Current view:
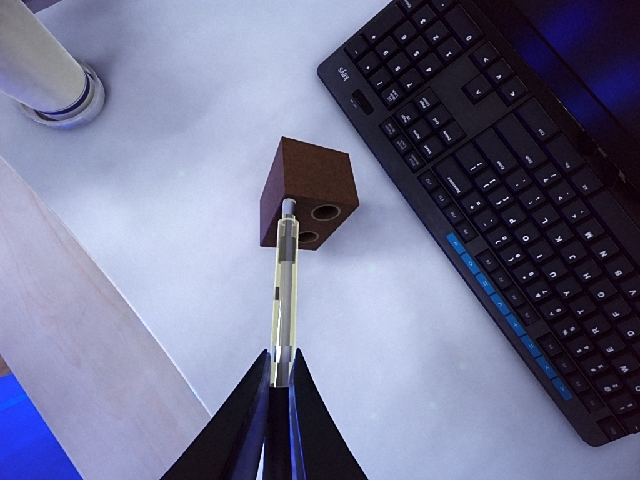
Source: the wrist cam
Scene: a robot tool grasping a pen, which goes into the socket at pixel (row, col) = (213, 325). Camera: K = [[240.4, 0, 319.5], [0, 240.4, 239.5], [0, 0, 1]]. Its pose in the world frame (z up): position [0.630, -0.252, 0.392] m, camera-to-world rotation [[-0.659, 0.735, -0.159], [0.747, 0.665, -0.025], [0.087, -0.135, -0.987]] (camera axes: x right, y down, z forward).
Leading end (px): [289, 201]
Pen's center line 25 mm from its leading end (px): [287, 249]
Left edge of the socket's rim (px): [313, 214]
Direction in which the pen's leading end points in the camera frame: [-0.01, -0.93, 0.36]
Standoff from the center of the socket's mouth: 2.0 mm
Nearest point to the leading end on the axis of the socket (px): [326, 216]
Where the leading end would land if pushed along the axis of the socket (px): [289, 198]

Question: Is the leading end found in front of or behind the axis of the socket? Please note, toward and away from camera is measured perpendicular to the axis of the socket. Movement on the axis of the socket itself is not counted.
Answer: In front

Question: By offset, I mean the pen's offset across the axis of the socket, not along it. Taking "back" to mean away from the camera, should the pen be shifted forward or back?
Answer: back

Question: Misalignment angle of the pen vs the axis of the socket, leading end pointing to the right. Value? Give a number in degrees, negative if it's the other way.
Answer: 6

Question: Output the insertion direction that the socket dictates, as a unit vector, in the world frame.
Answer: [-0.66, -0.69, -0.31]

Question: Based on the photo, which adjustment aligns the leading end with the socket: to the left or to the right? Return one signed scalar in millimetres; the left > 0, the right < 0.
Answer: -18.3

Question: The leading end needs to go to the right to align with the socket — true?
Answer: Yes

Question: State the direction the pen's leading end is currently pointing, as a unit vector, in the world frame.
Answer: [-0.74, -0.64, -0.23]

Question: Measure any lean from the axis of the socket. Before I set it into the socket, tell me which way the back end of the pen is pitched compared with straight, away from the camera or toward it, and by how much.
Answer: Away from the camera by 4°

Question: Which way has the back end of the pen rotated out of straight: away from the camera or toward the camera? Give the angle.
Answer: Away from the camera, 4°

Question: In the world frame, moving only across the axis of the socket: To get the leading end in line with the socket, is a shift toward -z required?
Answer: Yes
